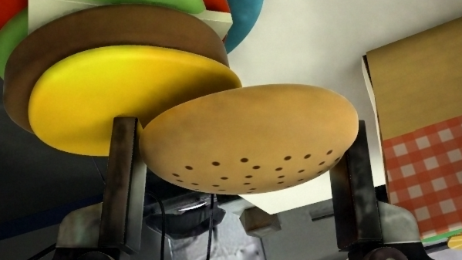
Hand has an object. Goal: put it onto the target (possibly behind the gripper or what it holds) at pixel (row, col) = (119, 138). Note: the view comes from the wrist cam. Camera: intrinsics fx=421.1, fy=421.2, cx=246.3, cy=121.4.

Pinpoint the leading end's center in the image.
(245, 121)

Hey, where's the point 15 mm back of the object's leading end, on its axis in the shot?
(251, 166)

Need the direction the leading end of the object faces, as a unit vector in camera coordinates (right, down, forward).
[-0.12, -0.93, 0.35]

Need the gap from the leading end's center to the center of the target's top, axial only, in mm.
6

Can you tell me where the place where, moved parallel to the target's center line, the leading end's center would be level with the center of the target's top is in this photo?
(242, 105)

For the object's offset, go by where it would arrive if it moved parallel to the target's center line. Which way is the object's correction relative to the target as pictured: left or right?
Left

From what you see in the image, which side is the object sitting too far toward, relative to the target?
The right

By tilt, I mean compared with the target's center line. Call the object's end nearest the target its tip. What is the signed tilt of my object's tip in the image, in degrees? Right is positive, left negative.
5.8°

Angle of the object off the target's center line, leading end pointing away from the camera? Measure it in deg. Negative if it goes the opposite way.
-1.6

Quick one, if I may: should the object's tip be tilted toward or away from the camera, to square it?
Away

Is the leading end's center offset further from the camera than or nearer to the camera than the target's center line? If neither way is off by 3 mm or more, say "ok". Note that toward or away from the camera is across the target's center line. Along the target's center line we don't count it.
further
